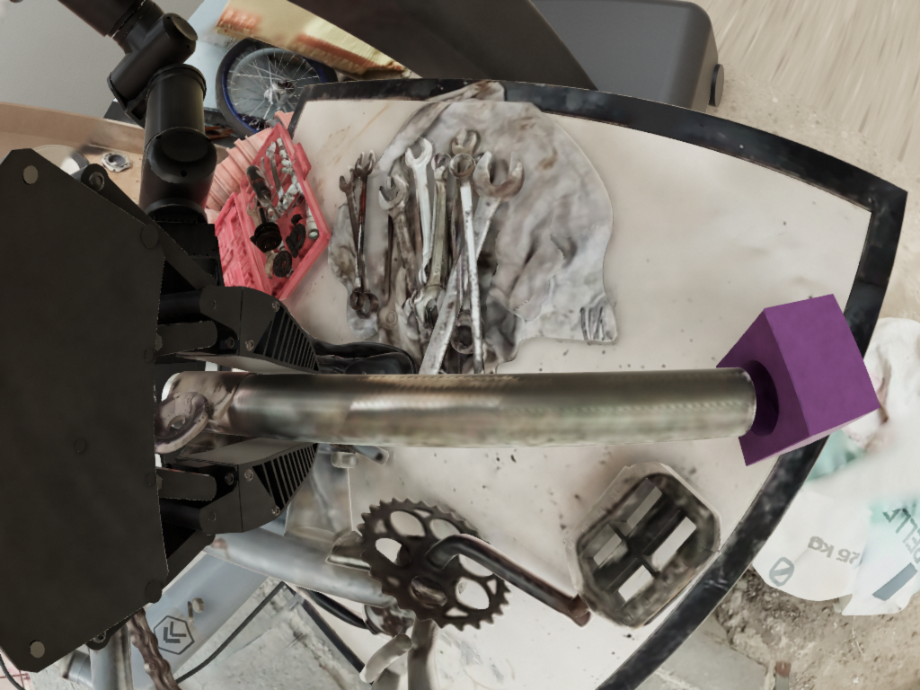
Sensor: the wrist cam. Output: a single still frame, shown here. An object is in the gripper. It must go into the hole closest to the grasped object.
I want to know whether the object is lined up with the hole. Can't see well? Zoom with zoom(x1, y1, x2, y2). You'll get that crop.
zoom(500, 290, 860, 650)
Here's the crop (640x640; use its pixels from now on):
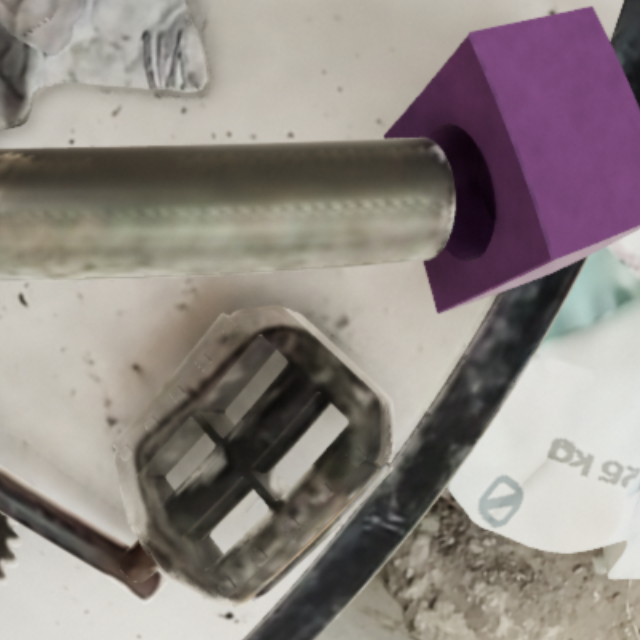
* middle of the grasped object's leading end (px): (425, 198)
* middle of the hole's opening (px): (456, 193)
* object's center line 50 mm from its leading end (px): (221, 209)
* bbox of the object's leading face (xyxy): [397, 137, 456, 260]
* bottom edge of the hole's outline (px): (470, 261)
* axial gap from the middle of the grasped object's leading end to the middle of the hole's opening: 7.8 mm
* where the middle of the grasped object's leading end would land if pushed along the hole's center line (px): (452, 191)
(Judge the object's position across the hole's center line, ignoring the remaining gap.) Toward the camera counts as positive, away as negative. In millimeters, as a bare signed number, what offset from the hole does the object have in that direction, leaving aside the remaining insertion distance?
-1.6
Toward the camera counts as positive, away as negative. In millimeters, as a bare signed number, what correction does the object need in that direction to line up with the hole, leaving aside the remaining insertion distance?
1.6
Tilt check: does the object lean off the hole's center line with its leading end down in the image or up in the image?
down
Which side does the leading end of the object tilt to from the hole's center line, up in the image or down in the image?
down
